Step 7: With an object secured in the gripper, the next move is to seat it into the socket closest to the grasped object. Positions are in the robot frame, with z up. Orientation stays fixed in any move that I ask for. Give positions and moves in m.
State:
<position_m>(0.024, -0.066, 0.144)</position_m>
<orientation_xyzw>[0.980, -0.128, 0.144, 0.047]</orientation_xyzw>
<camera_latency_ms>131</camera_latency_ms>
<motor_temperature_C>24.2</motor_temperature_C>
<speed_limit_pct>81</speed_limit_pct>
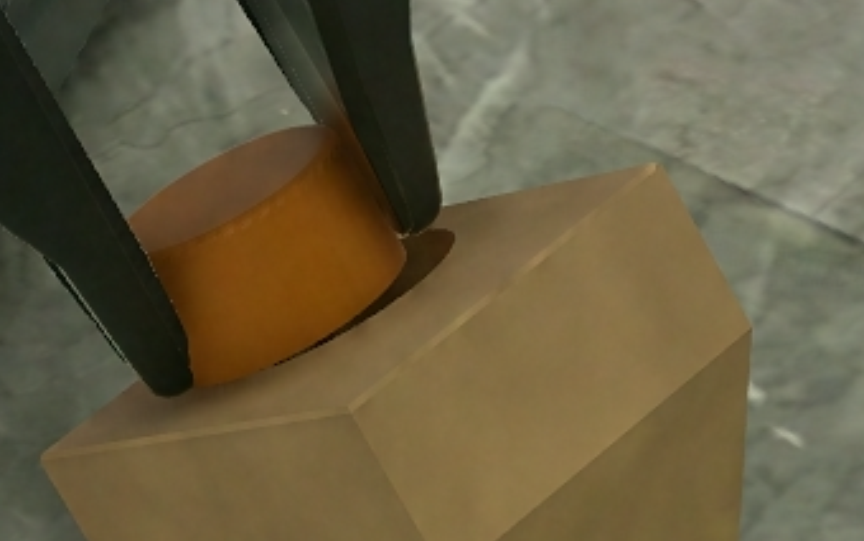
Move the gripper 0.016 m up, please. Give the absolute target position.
(0.024, -0.066, 0.160)
